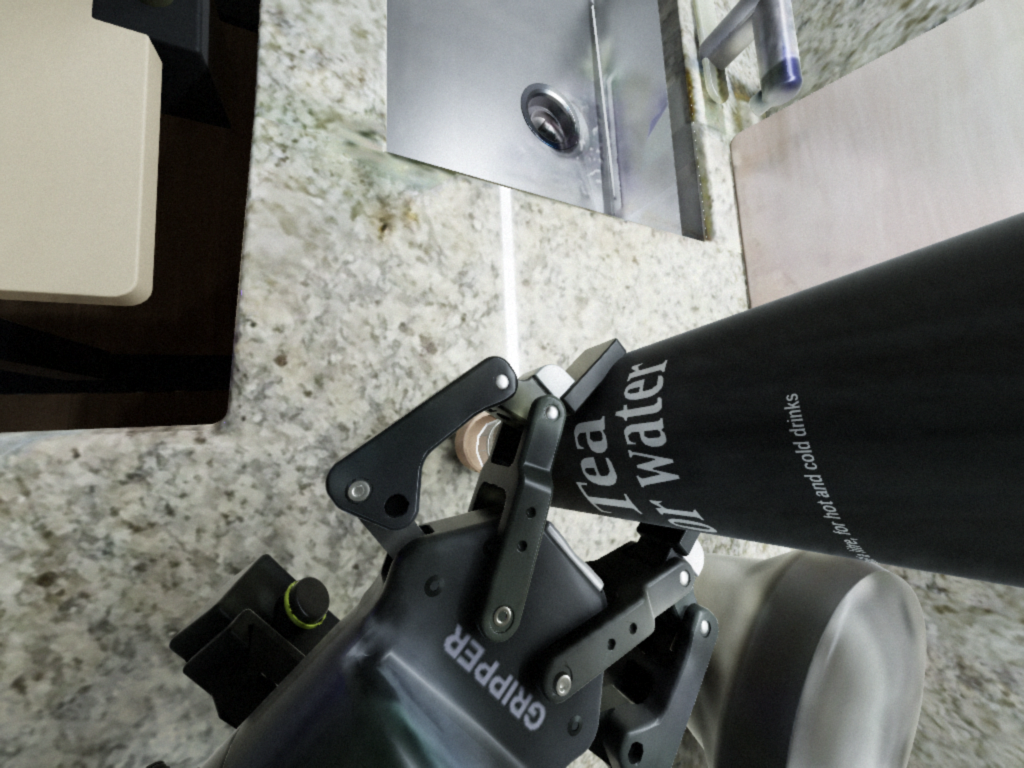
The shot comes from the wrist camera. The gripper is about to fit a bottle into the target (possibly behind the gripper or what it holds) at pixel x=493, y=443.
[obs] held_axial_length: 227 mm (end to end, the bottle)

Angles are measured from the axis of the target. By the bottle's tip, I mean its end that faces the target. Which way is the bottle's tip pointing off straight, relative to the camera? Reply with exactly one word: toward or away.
toward
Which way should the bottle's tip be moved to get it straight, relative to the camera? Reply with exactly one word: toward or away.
away
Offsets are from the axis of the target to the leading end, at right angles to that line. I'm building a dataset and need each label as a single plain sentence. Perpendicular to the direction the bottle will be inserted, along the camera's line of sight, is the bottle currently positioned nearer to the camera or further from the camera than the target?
It is positioned further from the camera.
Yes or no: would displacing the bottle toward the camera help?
Yes
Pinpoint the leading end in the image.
(502, 447)
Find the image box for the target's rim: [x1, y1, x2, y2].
[466, 414, 519, 472]
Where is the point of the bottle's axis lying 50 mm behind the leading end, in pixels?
(542, 443)
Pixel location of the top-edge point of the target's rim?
(497, 414)
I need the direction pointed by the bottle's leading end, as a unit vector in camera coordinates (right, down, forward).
[-0.50, 0.20, 0.84]
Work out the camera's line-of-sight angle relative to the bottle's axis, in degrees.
29°
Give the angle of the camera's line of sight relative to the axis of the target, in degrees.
22°
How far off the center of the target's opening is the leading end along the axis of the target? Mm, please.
9.1 mm
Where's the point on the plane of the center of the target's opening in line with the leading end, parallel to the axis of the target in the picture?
(497, 446)
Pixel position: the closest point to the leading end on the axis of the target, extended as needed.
(498, 443)
